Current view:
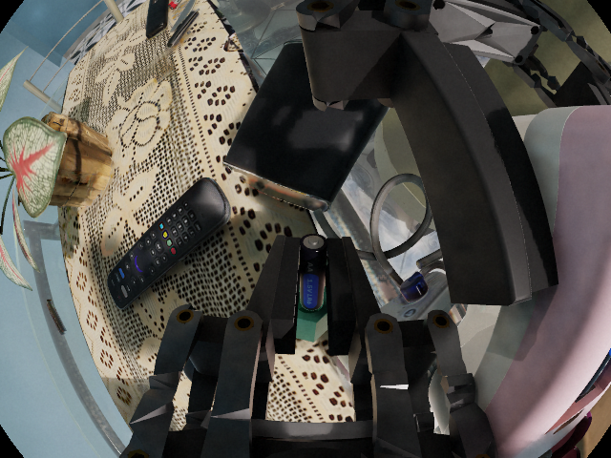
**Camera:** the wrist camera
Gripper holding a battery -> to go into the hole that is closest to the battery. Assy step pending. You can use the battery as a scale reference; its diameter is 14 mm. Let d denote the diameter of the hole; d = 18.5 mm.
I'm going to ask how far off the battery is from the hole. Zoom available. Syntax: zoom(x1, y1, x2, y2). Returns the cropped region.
zoom(230, 230, 350, 350)
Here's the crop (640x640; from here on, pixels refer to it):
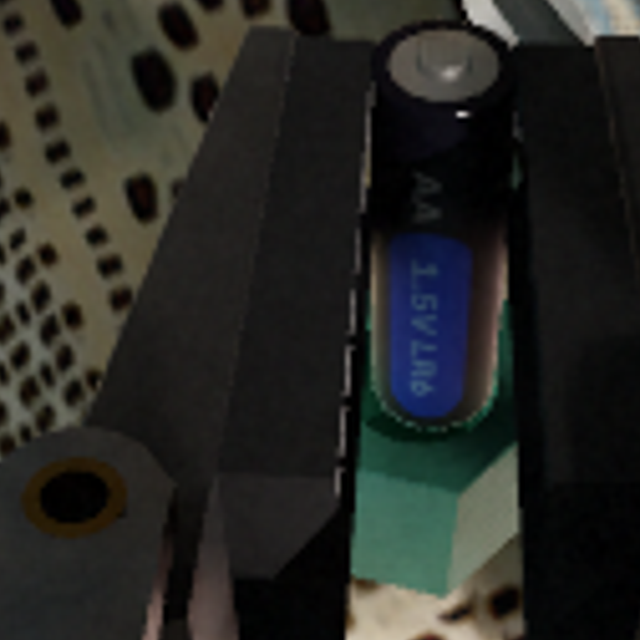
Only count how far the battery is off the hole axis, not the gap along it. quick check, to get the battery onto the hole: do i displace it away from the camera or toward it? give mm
away from the camera, 2.2 mm
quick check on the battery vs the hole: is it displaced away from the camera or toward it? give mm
toward the camera, 2.2 mm
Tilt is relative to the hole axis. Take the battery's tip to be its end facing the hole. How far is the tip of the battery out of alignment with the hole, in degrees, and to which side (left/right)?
1.6 degrees, right
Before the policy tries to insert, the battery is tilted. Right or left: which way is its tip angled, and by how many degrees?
Right, 1.6 degrees
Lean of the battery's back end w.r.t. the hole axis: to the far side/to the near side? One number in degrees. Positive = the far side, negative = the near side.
+3.4
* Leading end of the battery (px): (433, 382)
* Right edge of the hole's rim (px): (497, 382)
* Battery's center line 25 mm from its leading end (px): (438, 240)
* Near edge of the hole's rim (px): (414, 444)
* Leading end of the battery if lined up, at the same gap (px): (420, 365)
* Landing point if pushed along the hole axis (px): (432, 394)
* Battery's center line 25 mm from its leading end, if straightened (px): (444, 251)
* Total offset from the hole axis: 2.7 mm
